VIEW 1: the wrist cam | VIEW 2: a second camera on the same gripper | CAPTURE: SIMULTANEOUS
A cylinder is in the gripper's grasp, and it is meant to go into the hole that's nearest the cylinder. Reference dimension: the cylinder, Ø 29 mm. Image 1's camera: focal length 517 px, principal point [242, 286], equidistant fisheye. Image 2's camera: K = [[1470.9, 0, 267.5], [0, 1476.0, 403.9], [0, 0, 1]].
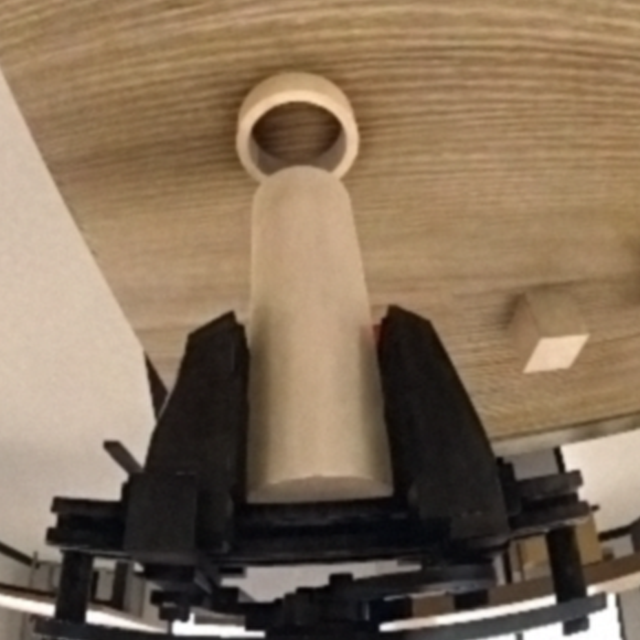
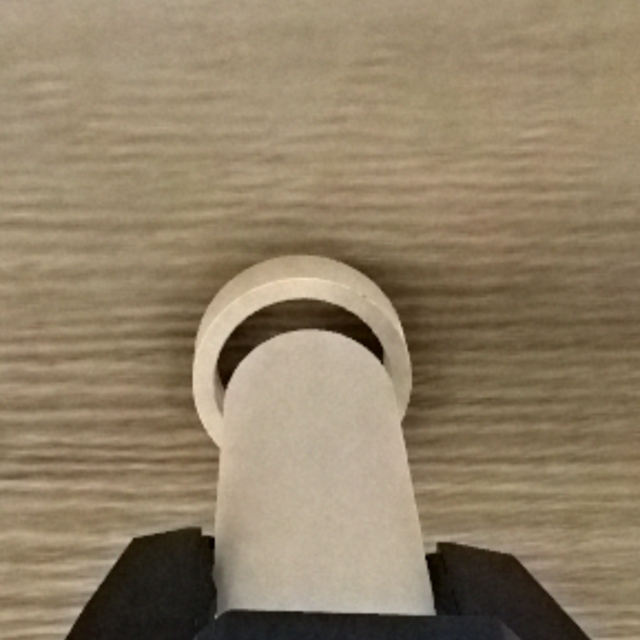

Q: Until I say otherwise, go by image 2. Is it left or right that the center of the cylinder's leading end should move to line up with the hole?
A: left

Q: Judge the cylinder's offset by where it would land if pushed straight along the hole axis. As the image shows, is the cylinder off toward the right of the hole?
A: Yes

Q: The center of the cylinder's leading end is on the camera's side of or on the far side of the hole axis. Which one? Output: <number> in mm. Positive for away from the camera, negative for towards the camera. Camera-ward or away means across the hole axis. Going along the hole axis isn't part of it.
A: -5

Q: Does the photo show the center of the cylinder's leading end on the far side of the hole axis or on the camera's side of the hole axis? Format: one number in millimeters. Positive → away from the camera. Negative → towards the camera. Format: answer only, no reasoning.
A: -5
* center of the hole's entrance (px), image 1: [297, 145]
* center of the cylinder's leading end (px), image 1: [301, 205]
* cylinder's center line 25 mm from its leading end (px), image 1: [306, 263]
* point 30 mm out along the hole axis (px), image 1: [302, 200]
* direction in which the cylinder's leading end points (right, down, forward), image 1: [0.03, -0.73, 0.68]
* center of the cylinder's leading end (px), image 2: [309, 410]
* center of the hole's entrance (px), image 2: [302, 383]
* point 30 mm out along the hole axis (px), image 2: [307, 450]
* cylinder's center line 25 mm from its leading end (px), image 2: [313, 476]
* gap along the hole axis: 26 mm
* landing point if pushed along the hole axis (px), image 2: [305, 355]
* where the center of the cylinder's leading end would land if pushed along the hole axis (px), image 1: [297, 158]

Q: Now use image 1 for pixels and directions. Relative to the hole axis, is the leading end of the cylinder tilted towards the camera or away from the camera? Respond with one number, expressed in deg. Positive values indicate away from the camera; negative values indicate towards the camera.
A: 0.9

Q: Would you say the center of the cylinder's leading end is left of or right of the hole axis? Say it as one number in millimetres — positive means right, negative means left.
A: 0

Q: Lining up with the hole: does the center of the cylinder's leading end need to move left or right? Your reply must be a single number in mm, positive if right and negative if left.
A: 0

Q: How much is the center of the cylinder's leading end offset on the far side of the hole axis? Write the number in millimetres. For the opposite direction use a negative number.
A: 5

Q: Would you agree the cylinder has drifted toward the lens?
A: No
